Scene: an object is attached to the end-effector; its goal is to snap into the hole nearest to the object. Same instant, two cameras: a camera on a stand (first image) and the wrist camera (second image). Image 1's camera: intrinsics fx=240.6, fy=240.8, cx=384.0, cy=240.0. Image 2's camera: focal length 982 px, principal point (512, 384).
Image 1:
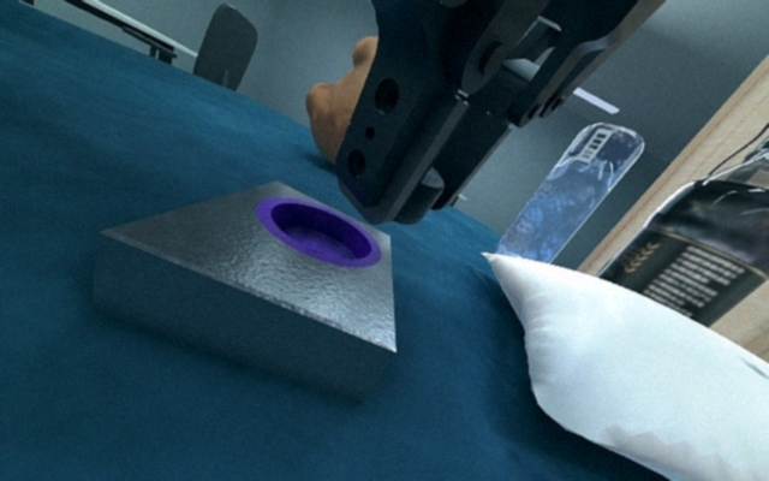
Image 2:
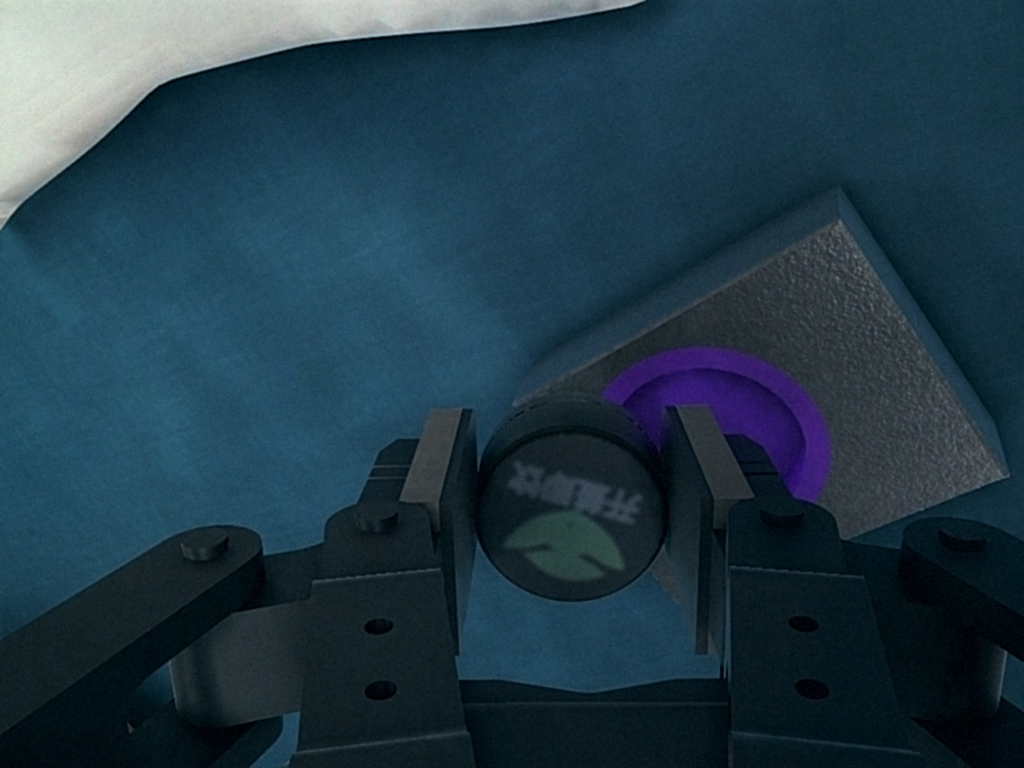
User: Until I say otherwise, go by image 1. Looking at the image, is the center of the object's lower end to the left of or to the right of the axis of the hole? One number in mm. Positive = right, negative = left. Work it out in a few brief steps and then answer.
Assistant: Leading end at (388, 196), hole at (325, 228)
Gap along the axis ≈ 16.5 mm
Pushed straight in, it lands at (369, 233)
Its miss has a component of 41.5 px right
Scale that way ≈ 2.79 px/mm
Offset = 41.5 / 2.79 = 14.9 mm
=> 14.9
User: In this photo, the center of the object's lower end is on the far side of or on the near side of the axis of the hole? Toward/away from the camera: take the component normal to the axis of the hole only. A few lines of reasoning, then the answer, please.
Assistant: Image 1: leading end at (388, 196), hole at (325, 228)
Image 2: leading end at (570, 477), hole at (705, 452)
Let g be the gap along the axis, d the offset away from image 1's camera, and s the offset to the right in image 1
s ≈ 14.9 mm
In image 1 it looks 20.2 mm out along the axis: 0.93 g + 0.37 d - 0.04 s = 20.2
In image 2 it looks -20.8 mm across the axis (right is positive): -0.77 d - 0.64 s = -20.8
Solving: g = 16.5 mm, d = 14.6 mm
=> far side
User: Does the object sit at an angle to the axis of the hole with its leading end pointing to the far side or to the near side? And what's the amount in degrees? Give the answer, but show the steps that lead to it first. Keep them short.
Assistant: If it were straight, the object would be seen about 81° from end-on
It's seen about 65° from end-on
Its tail end leans 81 - 65 = 16° to the near side, so its leading end points to the far side
=> far side, 16 deg
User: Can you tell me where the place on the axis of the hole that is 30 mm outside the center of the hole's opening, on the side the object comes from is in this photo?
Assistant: (364, 140)
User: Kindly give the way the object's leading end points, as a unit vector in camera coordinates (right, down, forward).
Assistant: [-0.48, 0.68, 0.56]
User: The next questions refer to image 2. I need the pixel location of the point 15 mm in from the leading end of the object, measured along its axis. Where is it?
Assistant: (570, 519)
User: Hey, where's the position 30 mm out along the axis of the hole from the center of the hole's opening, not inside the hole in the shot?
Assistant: (688, 565)
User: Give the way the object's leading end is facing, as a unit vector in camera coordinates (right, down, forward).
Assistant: [0.05, -0.33, 0.94]
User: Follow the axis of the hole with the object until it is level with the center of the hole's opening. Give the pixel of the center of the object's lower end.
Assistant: (589, 423)
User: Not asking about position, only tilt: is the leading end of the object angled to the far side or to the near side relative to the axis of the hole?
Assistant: far side
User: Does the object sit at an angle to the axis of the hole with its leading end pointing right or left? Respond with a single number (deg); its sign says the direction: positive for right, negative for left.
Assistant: -9
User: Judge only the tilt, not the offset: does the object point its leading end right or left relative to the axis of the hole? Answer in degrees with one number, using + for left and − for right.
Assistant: 9
